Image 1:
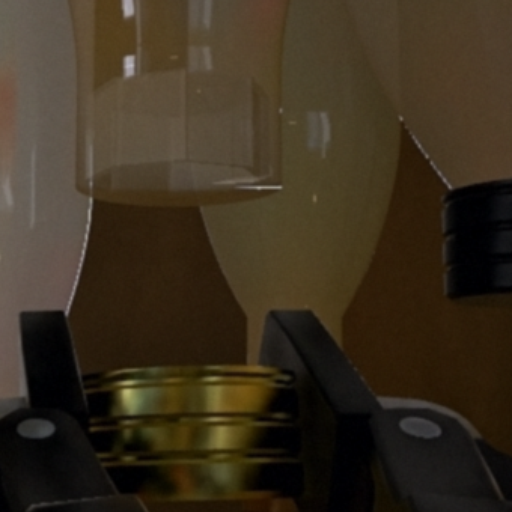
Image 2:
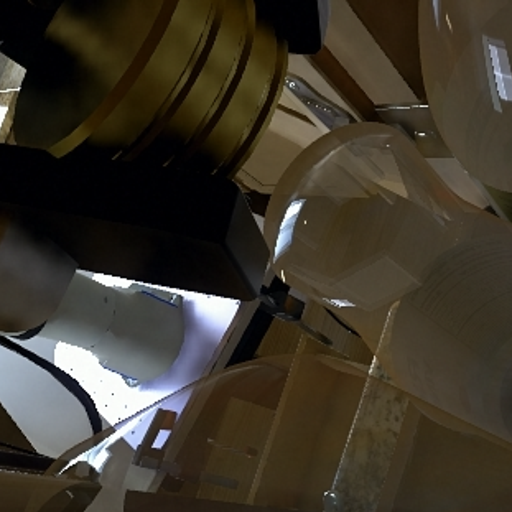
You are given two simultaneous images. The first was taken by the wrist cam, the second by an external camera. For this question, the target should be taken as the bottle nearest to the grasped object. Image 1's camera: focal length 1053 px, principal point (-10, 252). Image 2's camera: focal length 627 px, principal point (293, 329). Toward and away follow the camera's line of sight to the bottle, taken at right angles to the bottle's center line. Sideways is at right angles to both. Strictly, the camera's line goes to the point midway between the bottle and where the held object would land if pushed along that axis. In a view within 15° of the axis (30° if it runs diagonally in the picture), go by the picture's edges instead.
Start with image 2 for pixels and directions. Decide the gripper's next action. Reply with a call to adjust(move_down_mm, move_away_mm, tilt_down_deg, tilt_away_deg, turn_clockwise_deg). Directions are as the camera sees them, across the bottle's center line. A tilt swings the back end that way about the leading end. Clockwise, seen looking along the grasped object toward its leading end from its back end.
adjust(-3.3, -3.6, 0, -5, 0)
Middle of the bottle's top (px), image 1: (177, 187)
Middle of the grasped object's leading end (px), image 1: (177, 377)
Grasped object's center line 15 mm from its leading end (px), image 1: (183, 480)
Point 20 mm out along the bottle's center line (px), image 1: (176, 313)
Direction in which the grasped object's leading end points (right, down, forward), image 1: [-0.02, -0.98, 0.22]
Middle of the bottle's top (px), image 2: (336, 205)
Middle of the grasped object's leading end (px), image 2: (195, 118)
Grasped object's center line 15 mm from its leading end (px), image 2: (106, 49)
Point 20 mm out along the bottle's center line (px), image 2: (266, 146)
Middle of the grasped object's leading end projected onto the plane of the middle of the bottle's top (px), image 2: (313, 211)
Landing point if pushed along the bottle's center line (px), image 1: (178, 181)
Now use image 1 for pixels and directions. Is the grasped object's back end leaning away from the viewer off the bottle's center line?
No
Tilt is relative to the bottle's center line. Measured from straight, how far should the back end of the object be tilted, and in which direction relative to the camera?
4°, away from the camera
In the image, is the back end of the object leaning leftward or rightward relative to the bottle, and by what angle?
Rightward, 4°
